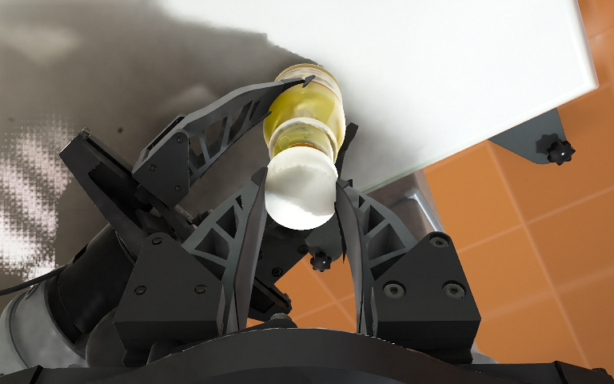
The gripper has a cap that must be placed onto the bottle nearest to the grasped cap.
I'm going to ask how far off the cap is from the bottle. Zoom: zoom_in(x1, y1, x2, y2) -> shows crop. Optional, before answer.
zoom_in(230, 110, 350, 230)
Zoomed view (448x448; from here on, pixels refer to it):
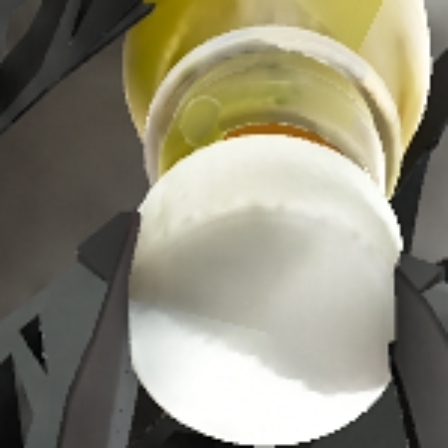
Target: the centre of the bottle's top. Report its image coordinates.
[264, 204]
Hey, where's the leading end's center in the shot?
[266, 257]
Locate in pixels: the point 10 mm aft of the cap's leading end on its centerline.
[265, 301]
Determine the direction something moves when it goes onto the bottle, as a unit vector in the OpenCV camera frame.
[0.02, -0.55, 0.84]
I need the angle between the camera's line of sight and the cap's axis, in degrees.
29
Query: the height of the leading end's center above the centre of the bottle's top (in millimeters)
7
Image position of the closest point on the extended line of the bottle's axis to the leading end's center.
[263, 234]
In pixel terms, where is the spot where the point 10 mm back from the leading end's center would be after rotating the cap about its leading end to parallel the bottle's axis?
[263, 304]
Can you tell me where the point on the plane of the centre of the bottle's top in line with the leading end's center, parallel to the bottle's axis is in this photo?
[267, 227]
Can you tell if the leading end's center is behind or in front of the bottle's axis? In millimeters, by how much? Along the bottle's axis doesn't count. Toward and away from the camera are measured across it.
3 mm behind
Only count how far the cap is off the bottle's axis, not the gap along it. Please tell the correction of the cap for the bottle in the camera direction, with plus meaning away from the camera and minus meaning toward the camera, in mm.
-3 mm
